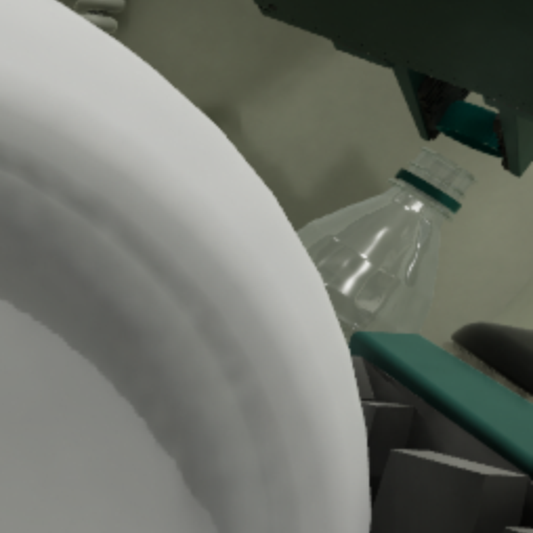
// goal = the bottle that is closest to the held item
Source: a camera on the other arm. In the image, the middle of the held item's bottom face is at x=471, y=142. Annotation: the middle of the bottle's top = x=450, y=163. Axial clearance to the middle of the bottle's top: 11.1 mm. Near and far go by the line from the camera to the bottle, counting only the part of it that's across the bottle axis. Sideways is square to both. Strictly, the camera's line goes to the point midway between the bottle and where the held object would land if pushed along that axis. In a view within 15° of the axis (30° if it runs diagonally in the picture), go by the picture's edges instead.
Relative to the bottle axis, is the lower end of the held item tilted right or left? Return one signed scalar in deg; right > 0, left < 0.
6.8

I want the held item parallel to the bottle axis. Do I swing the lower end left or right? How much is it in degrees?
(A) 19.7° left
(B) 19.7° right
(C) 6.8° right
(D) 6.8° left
D

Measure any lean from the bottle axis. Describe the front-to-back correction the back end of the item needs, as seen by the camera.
Leaning toward the camera

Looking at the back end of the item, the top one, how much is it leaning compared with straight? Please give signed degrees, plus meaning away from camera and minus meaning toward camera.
+2.1°
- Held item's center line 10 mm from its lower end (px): x=486, y=120
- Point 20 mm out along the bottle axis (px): x=484, y=121
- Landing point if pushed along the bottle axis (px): x=452, y=165
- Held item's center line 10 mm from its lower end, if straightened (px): x=488, y=121
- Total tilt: 7.1°
